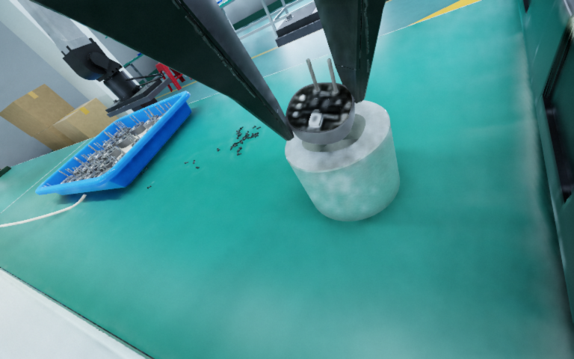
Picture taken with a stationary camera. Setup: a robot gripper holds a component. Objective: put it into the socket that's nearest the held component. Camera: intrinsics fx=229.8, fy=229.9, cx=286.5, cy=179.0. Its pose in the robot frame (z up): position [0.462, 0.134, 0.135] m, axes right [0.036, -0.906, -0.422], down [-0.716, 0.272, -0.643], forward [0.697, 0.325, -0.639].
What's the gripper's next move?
Tilt the component's upper end 21° away from the viewer, pivoting on its leading end. Shift the component 1.9 mm to the right and 2.4 mm toward the viewer. Then slide it straight in.
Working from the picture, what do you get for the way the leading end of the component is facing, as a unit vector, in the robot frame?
[0.36, 0.07, -0.93]
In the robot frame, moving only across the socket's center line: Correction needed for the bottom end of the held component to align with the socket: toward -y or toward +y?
-y
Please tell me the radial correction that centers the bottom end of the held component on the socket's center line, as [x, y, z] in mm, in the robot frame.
[-2.1, -2.1, 0.0]
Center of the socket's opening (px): [332, 131]
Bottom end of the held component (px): [323, 121]
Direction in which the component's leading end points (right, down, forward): [0.34, 0.36, 0.87]
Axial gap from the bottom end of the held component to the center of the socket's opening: 5.1 mm
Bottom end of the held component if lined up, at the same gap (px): [328, 122]
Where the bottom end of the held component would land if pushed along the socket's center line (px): [327, 130]
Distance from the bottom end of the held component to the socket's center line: 3.0 mm
